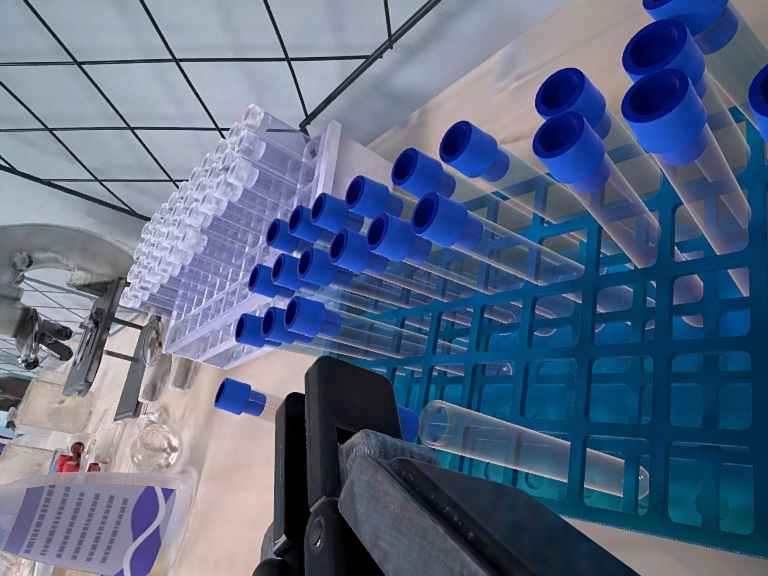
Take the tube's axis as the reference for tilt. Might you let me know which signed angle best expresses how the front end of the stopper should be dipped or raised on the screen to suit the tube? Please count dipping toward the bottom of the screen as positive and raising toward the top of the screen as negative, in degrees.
-4°
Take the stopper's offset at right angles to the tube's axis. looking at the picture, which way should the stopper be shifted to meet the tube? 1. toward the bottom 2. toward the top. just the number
2
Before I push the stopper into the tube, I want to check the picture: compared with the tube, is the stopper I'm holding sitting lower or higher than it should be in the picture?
lower
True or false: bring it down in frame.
False
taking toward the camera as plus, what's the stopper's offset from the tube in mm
-6.5 mm
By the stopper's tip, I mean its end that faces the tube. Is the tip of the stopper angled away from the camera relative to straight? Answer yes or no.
no
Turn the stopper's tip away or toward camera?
away
